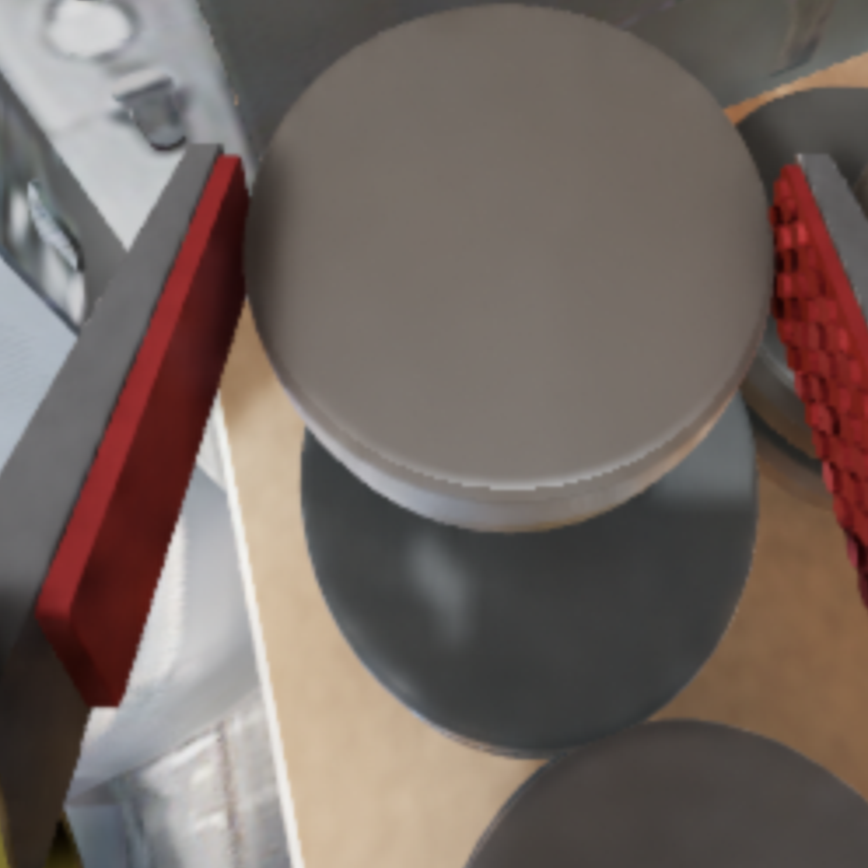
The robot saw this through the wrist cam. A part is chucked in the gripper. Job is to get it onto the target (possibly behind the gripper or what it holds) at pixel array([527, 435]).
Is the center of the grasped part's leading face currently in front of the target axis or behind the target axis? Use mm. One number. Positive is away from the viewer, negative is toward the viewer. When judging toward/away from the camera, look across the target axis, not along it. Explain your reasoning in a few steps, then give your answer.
Bottom at [505, 268], target at [527, 435]
Gap along the axis ≈ 21.7 mm
Pushed straight on, it lands at [506, 318]
Its miss has a component of 115.5 px away from the viewer
Scale that way ≈ 5.87 px/mm
Offset = 115.5 / 5.87 = 19.7 mm
Final answer: 19.7
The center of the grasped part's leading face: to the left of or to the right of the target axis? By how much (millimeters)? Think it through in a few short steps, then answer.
Bottom at [505, 268], target at [527, 435]
Gap along the axis ≈ 21.7 mm
Pushed straight on, it lands at [506, 318]
Its miss has a component of 23.7 px to the left
Scale that way ≈ 5.52 px/mm
Offset = 23.7 / 5.52 = 4.3 mm
Final answer: left, 4.3 mm
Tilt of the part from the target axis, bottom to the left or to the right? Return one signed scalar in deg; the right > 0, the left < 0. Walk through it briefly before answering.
Bottom at [505, 268]
20 mm back along its center line: [507, 210]
If it were straight, that would be at [505, 211]
The difference has a component of 2.2 px to the right
At about 6.47 px/mm, that's 2.2 / 6.47 = 0.3 mm
Its rear end leans asin(0.3 / 20) = 1° that way, so its bottom points to the left
Final answer: -1
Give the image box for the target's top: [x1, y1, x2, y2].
[299, 225, 758, 744]
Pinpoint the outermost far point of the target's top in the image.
[529, 223]
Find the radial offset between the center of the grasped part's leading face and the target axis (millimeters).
20.1 mm
